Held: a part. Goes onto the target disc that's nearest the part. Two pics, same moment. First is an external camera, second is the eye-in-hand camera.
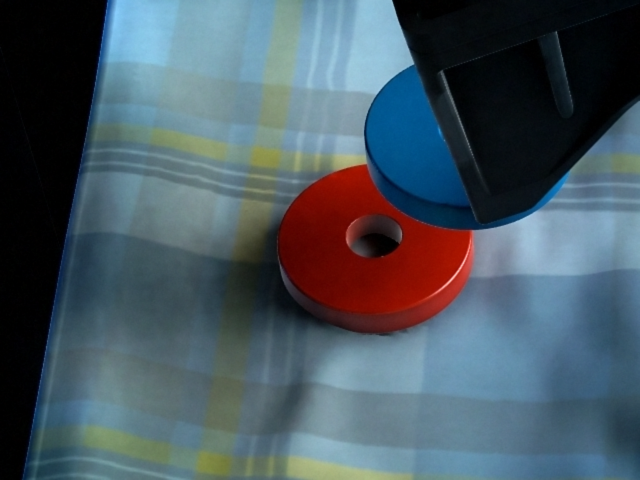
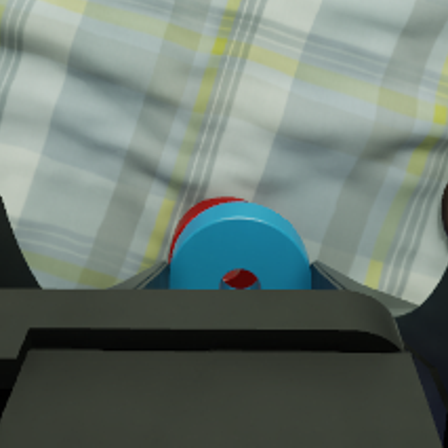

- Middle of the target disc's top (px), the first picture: (374, 235)
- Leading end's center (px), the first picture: (469, 151)
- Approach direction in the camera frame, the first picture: [0.09, 0.63, 0.77]
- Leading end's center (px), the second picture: (239, 269)
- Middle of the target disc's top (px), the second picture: (225, 264)
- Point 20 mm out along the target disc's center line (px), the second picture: (222, 309)
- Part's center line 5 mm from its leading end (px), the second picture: (239, 281)
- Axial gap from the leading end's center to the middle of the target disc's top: 29.4 mm
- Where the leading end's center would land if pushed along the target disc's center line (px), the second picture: (240, 209)
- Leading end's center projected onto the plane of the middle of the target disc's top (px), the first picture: (474, 236)
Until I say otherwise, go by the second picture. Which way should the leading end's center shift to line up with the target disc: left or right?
Left
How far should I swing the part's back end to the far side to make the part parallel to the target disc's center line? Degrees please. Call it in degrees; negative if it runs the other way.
1
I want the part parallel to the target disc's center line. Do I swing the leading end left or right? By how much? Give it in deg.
1° right
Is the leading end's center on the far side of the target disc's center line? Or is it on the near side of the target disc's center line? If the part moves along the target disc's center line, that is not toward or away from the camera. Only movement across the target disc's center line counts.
Near side
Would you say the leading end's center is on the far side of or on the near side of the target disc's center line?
Near side
